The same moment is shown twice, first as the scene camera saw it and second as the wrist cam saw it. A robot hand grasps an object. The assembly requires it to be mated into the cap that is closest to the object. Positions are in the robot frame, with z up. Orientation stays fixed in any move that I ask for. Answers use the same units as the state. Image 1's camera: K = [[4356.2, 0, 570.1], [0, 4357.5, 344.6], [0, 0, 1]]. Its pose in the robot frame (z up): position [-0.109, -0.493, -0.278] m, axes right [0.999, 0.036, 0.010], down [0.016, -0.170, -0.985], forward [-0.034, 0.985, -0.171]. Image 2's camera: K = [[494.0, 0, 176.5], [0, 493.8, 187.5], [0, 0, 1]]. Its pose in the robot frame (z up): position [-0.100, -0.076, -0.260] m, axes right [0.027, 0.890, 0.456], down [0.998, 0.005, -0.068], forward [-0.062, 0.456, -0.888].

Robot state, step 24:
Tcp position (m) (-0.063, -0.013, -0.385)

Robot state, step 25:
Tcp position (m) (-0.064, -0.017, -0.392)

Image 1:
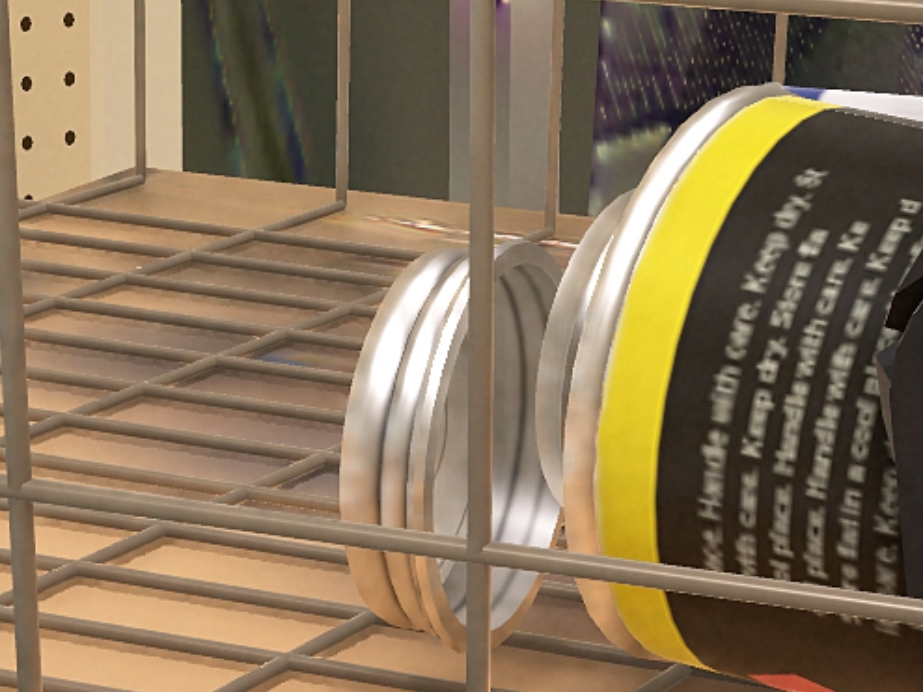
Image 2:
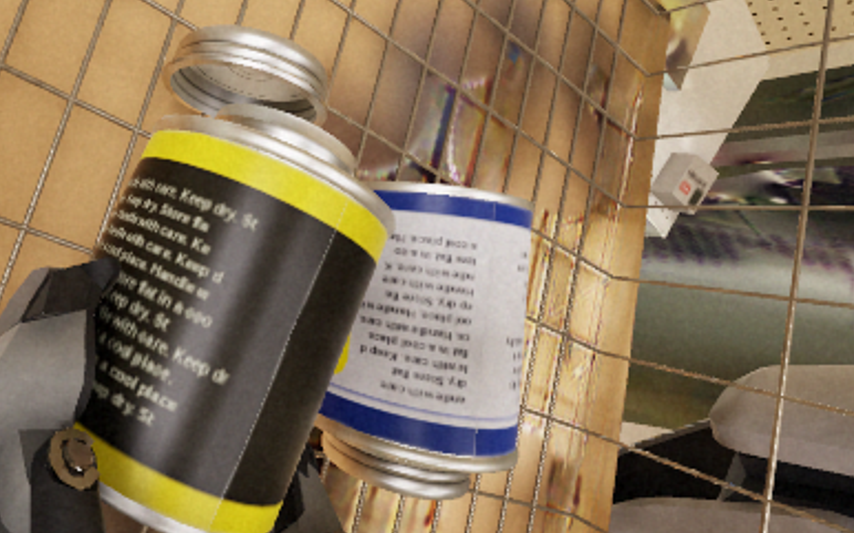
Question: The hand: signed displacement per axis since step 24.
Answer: (-0.001, -0.004, -0.007)
